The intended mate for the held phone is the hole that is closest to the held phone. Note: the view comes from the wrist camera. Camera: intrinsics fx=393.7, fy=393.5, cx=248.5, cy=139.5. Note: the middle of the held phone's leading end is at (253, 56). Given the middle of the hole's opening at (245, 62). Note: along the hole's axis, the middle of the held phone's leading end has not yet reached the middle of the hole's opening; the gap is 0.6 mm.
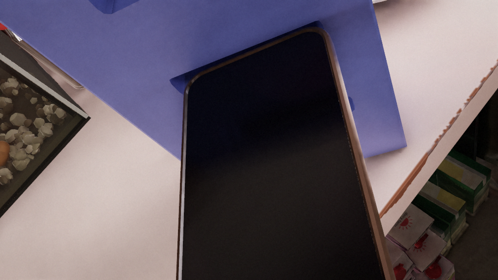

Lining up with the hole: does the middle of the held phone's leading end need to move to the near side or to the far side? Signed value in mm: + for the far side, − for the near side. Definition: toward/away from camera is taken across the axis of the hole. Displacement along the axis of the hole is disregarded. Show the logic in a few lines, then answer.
Leading end at (253, 56), hole at (245, 62)
Gap along the axis ≈ 0.6 mm
Pushed straight in, it lands at (253, 55)
Its miss has a component of 6.0 px to the near side
Scale that way ≈ 1.47 px/mm
Offset = 6.0 / 1.47 = 4.1 mm
=> 4.1
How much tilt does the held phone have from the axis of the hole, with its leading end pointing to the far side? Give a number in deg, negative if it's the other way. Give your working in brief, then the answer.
Leading end at (253, 56)
50 mm back along its center line: (261, 142)
If it were straight, that would be at (262, 143)
The difference has a component of 1.2 px to the near side
At about 1.31 px/mm, that's 1.2 / 1.31 = 0.9 mm
Its tail end leans asin(0.9 / 50) = 1° that way, so its leading end points to the far side
=> 1
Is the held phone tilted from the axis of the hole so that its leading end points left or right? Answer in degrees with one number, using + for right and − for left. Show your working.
Leading end at (253, 56)
50 mm back along its center line: (261, 142)
If it were straight, that would be at (262, 143)
The difference has a component of 0.9 px left
At about 2.43 px/mm, that's 0.9 / 2.43 = 0.4 mm
Its tail end leans asin(0.4 / 50) = 0° that way
=> 0
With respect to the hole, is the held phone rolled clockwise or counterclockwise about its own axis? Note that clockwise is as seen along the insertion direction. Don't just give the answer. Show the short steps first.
Across its leading end, its midline runs from (197, 79) to (315, 29)
Matched to the hole, that would run from (196, 78) to (316, 31)
So it's rolled about 2° counterclockwise
=> Counterclockwise
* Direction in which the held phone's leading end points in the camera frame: [-0.06, -0.83, 0.56]
